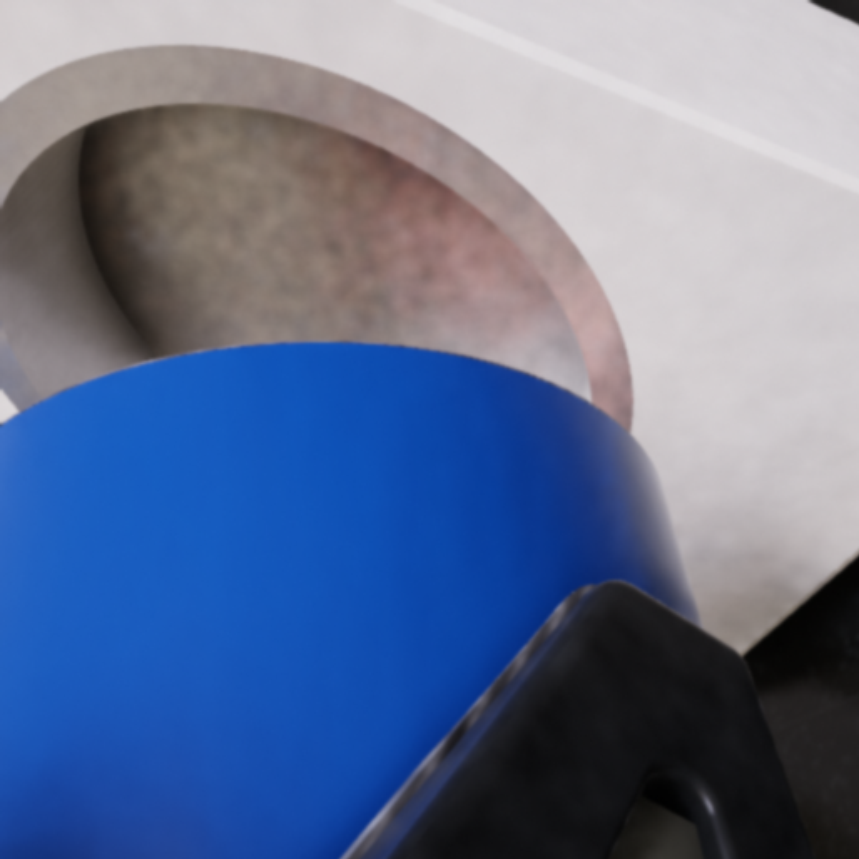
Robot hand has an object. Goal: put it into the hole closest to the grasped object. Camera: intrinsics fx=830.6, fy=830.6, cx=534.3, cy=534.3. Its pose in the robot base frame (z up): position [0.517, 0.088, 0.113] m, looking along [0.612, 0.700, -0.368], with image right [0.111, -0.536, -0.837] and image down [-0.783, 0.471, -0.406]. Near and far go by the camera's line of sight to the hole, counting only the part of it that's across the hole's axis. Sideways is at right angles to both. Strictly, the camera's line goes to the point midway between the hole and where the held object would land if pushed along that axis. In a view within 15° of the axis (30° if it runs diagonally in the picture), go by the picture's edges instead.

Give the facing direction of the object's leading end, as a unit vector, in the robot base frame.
[0.95, 0.02, 0.30]
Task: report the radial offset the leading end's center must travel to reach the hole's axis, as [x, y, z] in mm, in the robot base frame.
[0.0, 5.6, 11.2]
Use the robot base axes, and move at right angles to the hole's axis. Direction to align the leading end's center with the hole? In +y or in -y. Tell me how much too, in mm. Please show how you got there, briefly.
Move right ≈ -11.9 mm, along [0.00, -0.15, -0.99]
Move away from the camera ≈ 3.9 mm, along [0.00, 0.99, -0.15]
y: -11.9 × -0.15 + 3.9 × 0.99 = 5.6 mm
Answer: +y, 5.6 mm
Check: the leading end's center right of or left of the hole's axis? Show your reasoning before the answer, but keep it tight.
Leading end at (336, 574), hole at (303, 399)
Gap along the axis ≈ 29.2 mm
Pushed straight in, it lands at (387, 412)
Its miss has a component of 84.1 px right
Scale that way ≈ 7.05 px/mm
Offset = 84.1 / 7.05 = 11.9 mm
Answer: Right
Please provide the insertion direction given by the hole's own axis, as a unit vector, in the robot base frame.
[1.00, 0.00, 0.00]
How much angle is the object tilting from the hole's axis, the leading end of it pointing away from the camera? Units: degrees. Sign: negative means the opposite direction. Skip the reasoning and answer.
-1
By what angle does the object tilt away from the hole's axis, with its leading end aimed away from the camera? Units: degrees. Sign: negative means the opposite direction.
-1
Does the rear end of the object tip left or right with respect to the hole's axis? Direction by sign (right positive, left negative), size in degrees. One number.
18
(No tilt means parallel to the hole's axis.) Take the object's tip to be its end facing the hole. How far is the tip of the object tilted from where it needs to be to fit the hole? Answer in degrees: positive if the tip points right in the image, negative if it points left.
-18°
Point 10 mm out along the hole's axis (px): (282, 448)
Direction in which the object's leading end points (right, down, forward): [-0.16, -0.86, 0.49]
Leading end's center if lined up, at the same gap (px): (237, 559)
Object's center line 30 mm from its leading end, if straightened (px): (262, 810)
